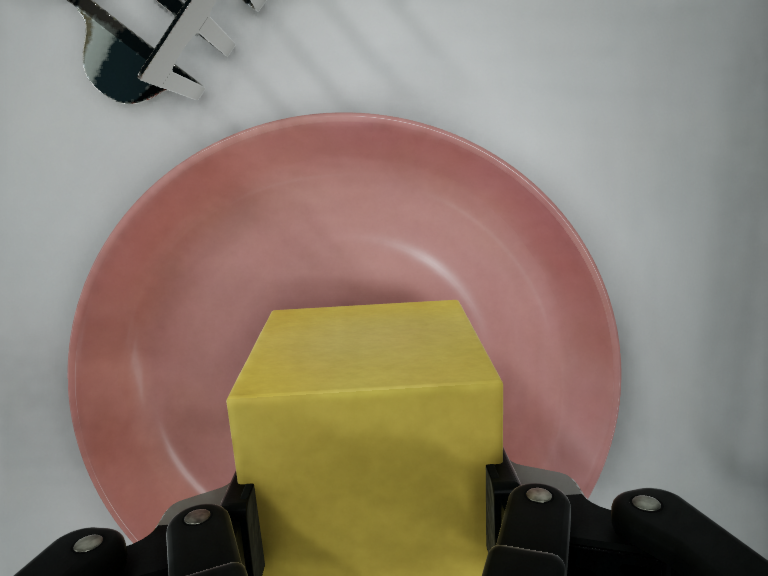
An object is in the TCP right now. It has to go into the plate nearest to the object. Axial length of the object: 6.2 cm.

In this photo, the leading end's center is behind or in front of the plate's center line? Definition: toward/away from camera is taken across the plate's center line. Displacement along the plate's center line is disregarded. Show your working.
Leading end at [370, 388], plate at [348, 399]
Gap along the axis ≈ 12.6 mm
Pushed straight in, it lands at [370, 375]
Its miss has a component of 25.1 px toward the viewer
Scale that way ≈ 2.66 px/mm
Offset = 25.1 / 2.66 = 9.4 mm
Answer: in front

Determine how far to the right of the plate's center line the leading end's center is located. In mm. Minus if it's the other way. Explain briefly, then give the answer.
Leading end at [370, 388], plate at [348, 399]
Gap along the axis ≈ 12.6 mm
Pushed straight in, it lands at [370, 375]
Its miss has a component of 20.8 px to the right
Scale that way ≈ 2.82 px/mm
Offset = 20.8 / 2.82 = 7.4 mm
Answer: 7.4

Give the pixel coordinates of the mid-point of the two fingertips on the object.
[372, 452]

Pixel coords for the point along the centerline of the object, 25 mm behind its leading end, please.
[371, 426]

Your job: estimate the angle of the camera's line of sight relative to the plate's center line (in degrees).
23

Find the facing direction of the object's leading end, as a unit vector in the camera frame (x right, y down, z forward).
[-0.03, -0.27, 0.96]

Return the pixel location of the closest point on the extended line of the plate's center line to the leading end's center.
[347, 414]
